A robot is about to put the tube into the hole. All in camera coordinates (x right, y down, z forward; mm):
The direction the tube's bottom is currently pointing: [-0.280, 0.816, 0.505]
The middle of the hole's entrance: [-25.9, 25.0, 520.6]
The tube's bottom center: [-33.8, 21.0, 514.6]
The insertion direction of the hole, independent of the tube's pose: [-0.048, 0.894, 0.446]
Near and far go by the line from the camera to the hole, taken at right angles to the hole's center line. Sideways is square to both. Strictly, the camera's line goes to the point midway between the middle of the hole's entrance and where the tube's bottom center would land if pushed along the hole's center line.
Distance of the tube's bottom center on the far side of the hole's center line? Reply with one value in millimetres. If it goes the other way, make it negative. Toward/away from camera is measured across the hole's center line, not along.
-3.3
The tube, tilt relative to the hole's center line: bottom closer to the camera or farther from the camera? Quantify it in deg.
5.7° farther
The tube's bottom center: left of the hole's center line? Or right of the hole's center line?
left
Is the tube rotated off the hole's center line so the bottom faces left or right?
left
